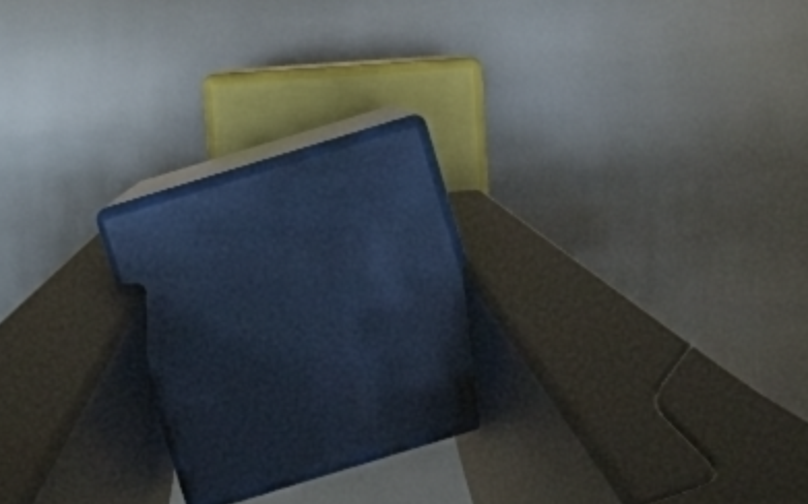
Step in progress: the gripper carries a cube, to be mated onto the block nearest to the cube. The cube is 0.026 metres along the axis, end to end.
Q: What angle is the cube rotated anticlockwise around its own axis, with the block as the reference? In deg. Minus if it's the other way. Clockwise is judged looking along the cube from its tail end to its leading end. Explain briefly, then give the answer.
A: Across its leading end, its midline runs from (171, 307) to (435, 227)
Matched to the block, that would run from (165, 277) to (441, 258)
So it's rolled about 13° anticlockwise
So: 13

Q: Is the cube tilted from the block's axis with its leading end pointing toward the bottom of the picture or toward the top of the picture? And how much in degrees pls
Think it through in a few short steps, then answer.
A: Leading end at (303, 267)
20 mm back along its center line: (305, 304)
If it were straight, that would be at (303, 307)
The difference has a component of 3.8 px toward the top of the picture
At about 12.62 px/mm, that's 3.8 / 12.62 = 0.3 mm
Its tail end leans asin(0.3 / 20) = 1° that way, so its leading end points toward the bottom of the picture
So: down, 1°

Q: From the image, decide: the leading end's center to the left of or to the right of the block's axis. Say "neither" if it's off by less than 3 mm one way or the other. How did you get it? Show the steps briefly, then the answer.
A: Leading end at (303, 267), block at (351, 205)
Gap along the axis ≈ 7.3 mm
Pushed straight on, it lands at (303, 255)
Its miss has a component of 47.2 px to the left
Scale that way ≈ 10.24 px/mm
Offset = 47.2 / 10.24 = 4.6 mm
So: left

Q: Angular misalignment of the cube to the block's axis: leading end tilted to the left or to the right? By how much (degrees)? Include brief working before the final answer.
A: Leading end at (303, 267)
20 mm back along its center line: (305, 304)
If it were straight, that would be at (303, 307)
The difference has a component of 1.6 px to the right
At about 12.78 px/mm, that's 1.6 / 12.78 = 0.1 mm
Its tail end leans asin(0.1 / 20) = 0° that way
So: 0°

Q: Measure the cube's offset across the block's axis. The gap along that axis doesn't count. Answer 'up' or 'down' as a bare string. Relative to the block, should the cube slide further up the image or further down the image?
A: up

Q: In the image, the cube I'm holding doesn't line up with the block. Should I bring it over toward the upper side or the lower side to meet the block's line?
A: upper

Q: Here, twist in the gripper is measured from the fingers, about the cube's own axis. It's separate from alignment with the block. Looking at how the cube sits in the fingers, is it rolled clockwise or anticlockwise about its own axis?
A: anticlockwise
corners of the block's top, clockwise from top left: (200, 73), (483, 55), (499, 333), (220, 352)
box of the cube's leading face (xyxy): [132, 102, 472, 430]
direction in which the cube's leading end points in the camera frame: [-0.02, -0.07, 1.00]
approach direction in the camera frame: [-0.02, -0.08, 1.00]
